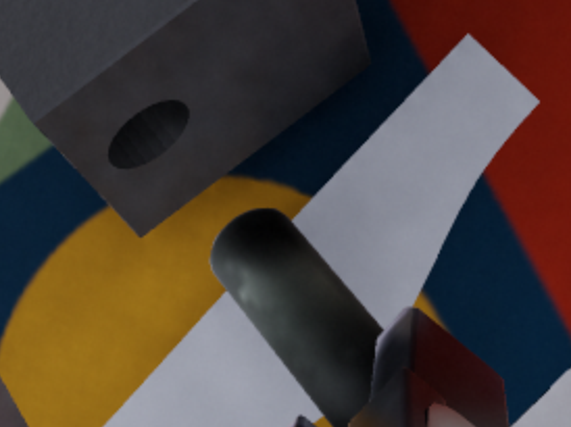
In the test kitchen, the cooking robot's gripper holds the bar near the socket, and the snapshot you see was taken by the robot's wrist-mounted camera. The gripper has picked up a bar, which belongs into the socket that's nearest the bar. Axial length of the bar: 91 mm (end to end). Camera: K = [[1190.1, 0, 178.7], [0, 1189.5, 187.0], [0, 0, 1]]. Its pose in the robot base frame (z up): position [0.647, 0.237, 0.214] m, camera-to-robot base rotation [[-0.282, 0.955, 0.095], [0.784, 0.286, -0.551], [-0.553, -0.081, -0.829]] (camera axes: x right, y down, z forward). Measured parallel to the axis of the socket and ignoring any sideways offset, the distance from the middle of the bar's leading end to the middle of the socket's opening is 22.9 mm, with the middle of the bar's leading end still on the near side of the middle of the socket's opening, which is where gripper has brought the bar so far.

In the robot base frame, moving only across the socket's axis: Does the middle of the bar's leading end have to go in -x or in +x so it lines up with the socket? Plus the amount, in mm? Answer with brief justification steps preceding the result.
Move right ≈ -2.1 mm, along [-0.81, 0.45, -0.38]
Move away from the camera ≈ -1.8 mm, along [0.33, -0.19, -0.93]
x: -2.1 × -0.81 + -1.8 × 0.33 = 1.1 mm
So: +x, 1.1 mm
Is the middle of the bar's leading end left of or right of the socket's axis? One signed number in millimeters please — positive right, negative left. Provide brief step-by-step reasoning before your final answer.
Leading end at (236, 227), socket at (149, 135)
Gap along the axis ≈ 22.9 mm
Pushed straight in, it lands at (161, 131)
Its miss has a component of 12.2 px right
Scale that way ≈ 5.75 px/mm
Offset = 12.2 / 5.75 = 2.1 mm
So: 2.1
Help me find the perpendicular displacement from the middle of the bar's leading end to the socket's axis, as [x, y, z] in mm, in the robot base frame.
[1.1, -0.6, 2.5]
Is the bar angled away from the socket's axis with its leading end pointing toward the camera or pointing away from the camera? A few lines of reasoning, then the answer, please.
Leading end at (236, 227)
30 mm back along its center line: (345, 362)
If it were straight, that would be at (345, 368)
The difference has a component of 4.5 px toward the camera
At about 1.62 px/mm, that's 4.5 / 1.62 = 2.8 mm
Its tail end leans asin(2.8 / 30) = 5° that way, so its leading end points away from the camera
So: Away
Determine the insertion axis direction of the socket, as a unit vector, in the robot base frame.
[-0.49, -0.87, 0.00]
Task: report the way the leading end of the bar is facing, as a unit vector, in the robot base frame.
[-0.44, -0.89, -0.08]
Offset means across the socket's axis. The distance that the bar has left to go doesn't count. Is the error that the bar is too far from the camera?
Yes
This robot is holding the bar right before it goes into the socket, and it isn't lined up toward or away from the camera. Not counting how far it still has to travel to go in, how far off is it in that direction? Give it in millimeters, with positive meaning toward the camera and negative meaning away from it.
-1.8 mm
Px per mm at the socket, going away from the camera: 2.8
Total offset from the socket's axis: 2.8 mm
